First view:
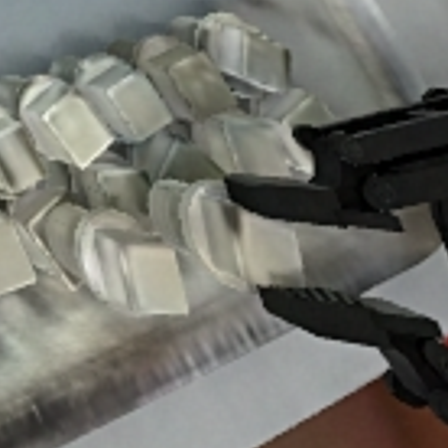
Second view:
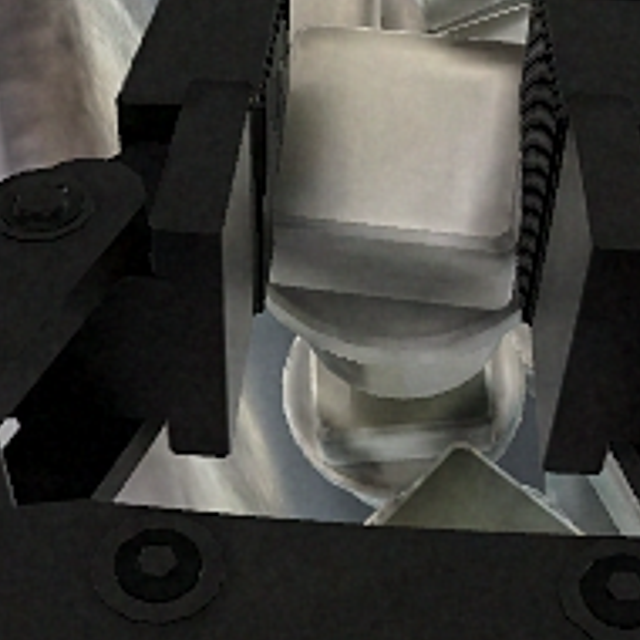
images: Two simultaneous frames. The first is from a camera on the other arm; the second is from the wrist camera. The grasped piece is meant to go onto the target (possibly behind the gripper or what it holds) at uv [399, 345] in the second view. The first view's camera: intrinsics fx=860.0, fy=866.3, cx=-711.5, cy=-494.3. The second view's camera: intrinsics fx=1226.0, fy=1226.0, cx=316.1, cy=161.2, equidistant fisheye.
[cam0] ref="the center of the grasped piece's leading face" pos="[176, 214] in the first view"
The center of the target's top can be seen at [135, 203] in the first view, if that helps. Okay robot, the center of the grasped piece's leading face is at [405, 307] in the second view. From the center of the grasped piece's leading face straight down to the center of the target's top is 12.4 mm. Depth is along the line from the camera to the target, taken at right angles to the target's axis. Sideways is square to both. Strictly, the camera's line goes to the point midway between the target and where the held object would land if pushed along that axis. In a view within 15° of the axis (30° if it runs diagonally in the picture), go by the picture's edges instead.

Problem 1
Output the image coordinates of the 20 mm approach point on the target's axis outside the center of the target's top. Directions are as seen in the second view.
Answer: [389, 246]
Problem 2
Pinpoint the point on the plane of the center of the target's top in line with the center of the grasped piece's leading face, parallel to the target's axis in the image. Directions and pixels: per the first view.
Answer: [140, 200]
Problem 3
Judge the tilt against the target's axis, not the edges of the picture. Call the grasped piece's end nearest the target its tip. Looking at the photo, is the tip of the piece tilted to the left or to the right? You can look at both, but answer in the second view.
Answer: To the left.
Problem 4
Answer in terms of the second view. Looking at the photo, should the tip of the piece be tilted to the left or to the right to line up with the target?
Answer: To the right.
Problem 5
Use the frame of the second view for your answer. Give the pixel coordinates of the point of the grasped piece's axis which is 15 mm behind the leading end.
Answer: [402, 221]
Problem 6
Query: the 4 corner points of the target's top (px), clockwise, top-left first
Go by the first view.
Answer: [99, 173], [149, 169], [172, 235], [120, 239]
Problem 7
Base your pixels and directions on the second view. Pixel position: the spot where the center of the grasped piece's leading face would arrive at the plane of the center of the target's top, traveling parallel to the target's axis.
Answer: [410, 364]
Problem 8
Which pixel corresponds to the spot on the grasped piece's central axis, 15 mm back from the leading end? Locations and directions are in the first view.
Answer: [223, 232]
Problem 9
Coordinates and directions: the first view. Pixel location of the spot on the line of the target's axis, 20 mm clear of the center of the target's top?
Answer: [194, 228]
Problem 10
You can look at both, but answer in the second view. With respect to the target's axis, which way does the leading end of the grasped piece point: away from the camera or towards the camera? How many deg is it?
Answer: 0.2 degrees towards
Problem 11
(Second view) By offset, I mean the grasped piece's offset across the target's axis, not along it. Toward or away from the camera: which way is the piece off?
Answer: Toward the camera
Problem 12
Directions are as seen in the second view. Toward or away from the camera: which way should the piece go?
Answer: Away from the camera
